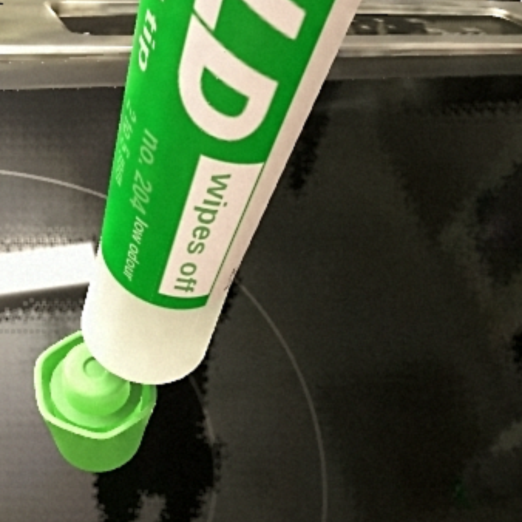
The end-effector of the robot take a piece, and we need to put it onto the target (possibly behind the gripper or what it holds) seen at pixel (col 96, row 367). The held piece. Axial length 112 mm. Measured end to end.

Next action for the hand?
Tilt the piece's back end 6° left and 3° toward the camera, pivoting on its bottom. Move the piece 7 mm left and 5 mm toward the camera. Then slide it straight on.
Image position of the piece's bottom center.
[146, 329]
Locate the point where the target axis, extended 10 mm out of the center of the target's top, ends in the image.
[94, 335]
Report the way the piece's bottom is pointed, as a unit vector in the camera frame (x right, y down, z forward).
[-0.36, 0.42, 0.83]
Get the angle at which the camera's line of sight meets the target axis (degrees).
26°
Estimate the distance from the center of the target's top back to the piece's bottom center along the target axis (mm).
3 mm
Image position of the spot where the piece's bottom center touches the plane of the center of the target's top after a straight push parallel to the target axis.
[145, 339]
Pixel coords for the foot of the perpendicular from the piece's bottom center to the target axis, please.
[95, 358]
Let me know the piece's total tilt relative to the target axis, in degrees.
7°
